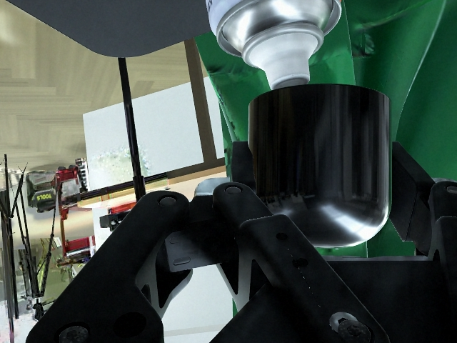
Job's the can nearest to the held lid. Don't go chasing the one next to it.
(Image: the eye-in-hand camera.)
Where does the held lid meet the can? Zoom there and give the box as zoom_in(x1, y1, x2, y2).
zoom_in(220, 60, 440, 280)
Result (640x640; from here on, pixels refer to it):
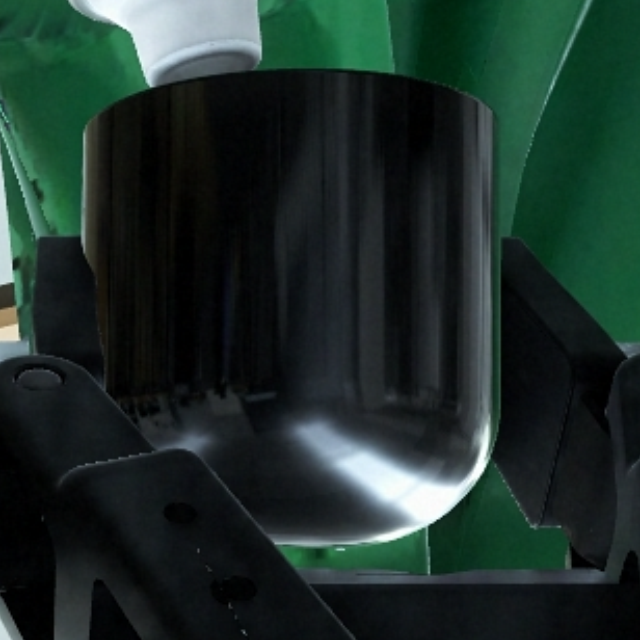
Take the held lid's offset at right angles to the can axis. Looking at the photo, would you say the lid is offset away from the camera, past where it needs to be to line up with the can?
Yes
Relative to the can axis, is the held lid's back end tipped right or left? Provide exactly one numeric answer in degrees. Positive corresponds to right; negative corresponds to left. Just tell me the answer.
-12
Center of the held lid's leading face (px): (285, 139)
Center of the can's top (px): (205, 73)
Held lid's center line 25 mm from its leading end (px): (283, 325)
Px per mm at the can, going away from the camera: 2.6
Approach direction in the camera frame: [-0.17, -0.97, 0.18]
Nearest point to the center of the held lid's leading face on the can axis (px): (220, 147)
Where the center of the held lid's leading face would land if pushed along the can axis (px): (268, 66)
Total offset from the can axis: 9.0 mm
